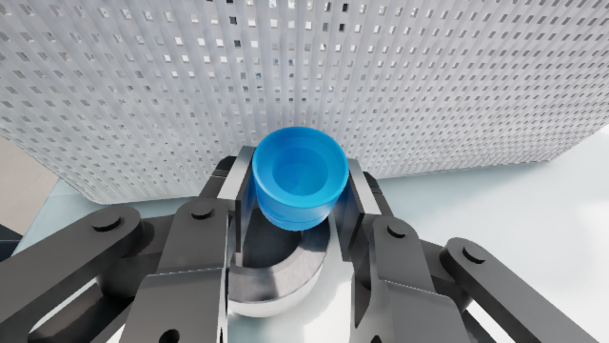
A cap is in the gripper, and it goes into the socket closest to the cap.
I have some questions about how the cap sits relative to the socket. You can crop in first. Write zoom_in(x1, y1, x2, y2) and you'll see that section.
zoom_in(140, 70, 380, 310)
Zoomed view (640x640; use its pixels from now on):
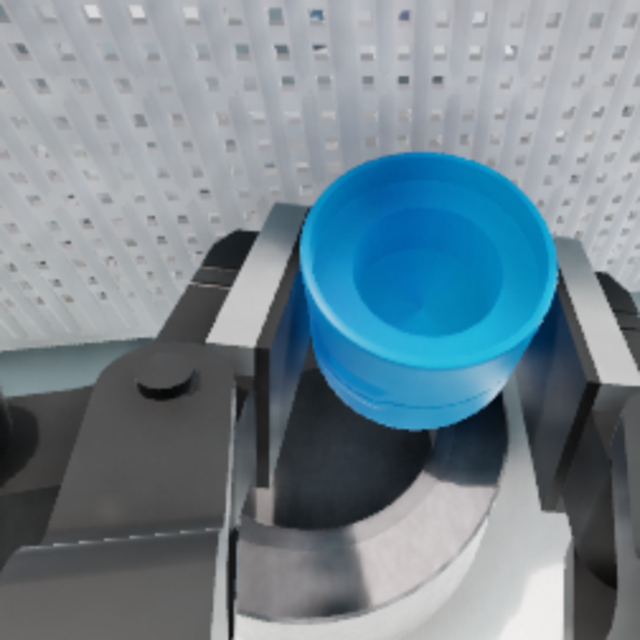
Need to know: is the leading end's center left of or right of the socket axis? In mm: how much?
Right, 15 mm
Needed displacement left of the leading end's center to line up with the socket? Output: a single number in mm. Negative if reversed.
15
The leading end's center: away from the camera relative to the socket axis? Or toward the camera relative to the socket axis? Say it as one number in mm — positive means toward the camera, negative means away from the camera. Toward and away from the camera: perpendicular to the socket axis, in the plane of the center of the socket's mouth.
-12
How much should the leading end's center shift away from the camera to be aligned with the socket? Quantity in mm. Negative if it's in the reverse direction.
-12
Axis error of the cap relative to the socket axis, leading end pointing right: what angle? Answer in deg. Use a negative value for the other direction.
-2
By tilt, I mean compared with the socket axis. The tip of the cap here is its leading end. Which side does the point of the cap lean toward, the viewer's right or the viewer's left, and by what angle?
The viewer's left, 2°
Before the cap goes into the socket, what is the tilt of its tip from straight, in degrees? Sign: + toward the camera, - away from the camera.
-7°
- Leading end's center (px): [416, 333]
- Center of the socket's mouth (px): [324, 414]
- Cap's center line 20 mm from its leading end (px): [429, 266]
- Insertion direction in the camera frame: [-0.07, 0.64, 0.77]
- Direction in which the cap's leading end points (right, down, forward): [-0.12, 0.54, 0.84]
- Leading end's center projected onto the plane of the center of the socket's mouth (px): [416, 344]
